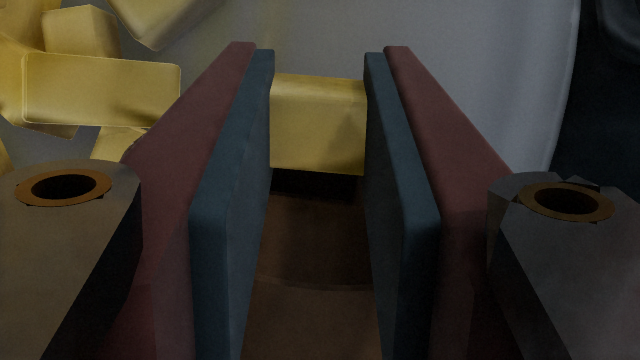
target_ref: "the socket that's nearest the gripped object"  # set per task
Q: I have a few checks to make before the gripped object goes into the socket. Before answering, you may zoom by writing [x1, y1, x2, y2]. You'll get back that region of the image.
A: [170, 0, 440, 270]
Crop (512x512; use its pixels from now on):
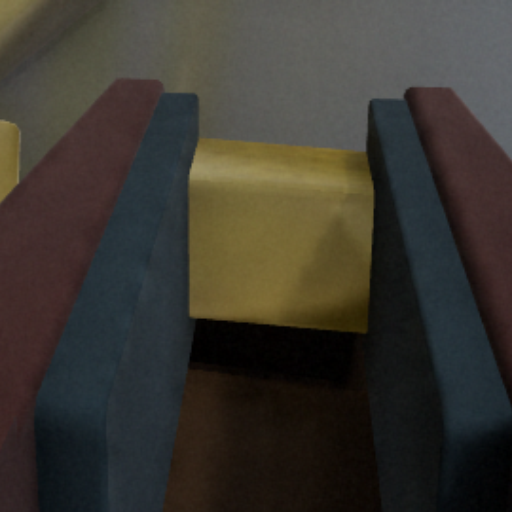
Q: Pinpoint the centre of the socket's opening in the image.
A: (251, 338)
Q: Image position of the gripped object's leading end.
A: (265, 298)
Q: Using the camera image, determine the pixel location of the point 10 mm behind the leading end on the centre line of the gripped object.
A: (272, 184)
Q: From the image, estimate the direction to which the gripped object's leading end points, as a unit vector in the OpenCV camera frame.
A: [-0.07, 0.92, 0.39]
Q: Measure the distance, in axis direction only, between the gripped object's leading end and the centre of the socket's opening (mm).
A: 7.8 mm
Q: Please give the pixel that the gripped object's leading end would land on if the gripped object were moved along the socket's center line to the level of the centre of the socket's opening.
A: (250, 378)
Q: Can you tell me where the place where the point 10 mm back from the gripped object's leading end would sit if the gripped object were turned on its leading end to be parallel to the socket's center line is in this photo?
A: (285, 188)
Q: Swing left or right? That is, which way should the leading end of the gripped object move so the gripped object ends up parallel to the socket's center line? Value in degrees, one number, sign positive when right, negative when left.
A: -6
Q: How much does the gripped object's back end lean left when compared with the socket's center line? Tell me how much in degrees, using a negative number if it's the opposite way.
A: 6
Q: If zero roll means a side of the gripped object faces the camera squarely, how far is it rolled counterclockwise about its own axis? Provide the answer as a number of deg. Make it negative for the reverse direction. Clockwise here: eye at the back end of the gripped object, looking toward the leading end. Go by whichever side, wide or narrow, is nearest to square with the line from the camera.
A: -4
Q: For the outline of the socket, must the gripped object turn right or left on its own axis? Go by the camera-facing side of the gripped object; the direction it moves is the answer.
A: Right
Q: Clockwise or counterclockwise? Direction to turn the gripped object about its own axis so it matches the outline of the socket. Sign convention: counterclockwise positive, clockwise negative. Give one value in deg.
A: 6
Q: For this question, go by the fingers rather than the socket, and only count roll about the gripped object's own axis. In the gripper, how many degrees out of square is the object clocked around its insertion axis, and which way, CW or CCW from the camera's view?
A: 4° CW
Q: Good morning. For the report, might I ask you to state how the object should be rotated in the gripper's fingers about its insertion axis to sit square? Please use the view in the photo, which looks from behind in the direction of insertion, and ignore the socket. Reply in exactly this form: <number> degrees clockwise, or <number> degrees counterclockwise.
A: 4 degrees counterclockwise
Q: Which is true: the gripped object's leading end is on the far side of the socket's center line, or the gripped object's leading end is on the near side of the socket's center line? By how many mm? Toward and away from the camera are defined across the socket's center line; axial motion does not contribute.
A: Near side, 7.6 mm
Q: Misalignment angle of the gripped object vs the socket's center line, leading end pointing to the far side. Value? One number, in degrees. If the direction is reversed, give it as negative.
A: -4
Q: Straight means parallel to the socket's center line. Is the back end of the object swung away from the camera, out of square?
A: Yes
